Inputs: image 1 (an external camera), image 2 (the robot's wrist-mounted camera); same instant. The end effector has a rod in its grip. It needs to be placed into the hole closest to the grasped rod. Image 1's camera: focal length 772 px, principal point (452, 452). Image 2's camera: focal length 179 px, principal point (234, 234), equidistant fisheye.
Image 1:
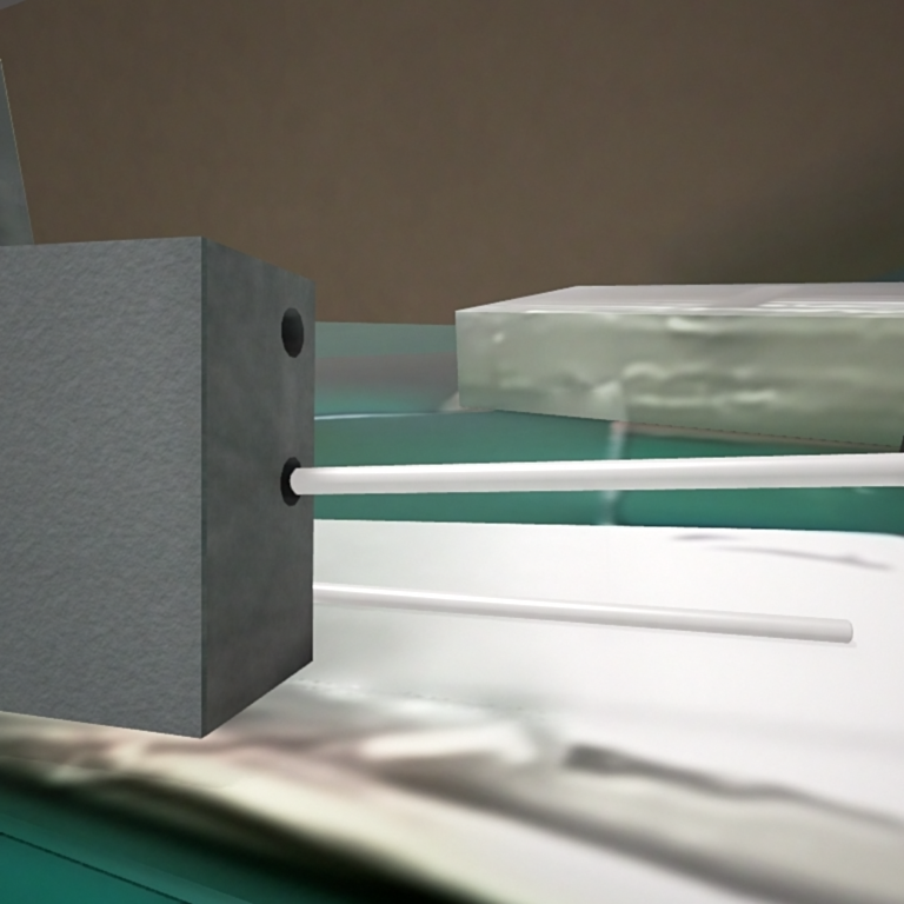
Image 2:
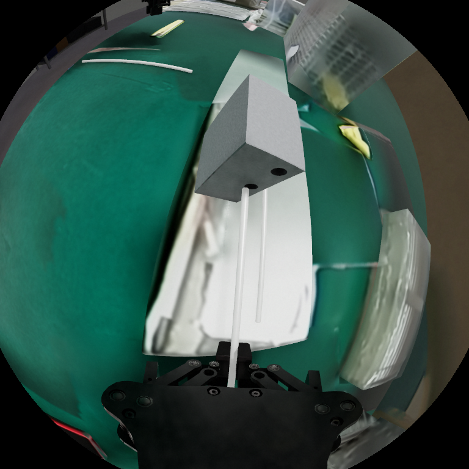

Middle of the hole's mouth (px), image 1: (292, 481)
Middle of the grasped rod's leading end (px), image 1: (294, 481)
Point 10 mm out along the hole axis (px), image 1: (342, 483)
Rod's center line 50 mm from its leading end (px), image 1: (576, 475)
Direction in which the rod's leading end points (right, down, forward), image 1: [-0.96, 0.03, 0.29]
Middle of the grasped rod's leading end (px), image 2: (245, 188)
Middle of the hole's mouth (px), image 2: (251, 186)
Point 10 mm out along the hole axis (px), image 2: (250, 200)
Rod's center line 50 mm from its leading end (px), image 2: (240, 267)
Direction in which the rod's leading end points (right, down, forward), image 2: [0.07, -0.98, 0.20]
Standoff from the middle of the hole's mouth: 2.9 mm
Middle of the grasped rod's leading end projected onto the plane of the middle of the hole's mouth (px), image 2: (245, 184)
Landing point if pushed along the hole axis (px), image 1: (280, 480)
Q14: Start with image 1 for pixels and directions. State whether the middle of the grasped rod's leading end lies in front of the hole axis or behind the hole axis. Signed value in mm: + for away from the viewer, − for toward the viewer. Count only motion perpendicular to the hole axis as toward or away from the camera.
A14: -4.7
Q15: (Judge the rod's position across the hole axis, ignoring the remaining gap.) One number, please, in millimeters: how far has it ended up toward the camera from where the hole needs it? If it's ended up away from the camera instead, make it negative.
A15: +4.7 mm
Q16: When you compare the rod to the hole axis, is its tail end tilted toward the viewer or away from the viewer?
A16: Toward
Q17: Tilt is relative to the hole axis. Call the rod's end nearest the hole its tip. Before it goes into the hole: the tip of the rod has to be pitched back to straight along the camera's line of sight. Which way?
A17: Toward the lens
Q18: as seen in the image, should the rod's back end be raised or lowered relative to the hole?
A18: it should be lowered.
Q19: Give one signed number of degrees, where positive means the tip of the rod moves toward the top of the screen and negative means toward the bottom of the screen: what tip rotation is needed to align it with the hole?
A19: 3
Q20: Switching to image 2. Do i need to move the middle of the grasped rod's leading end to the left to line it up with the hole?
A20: No
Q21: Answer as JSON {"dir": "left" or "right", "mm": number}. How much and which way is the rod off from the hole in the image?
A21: {"dir": "left", "mm": 3.7}
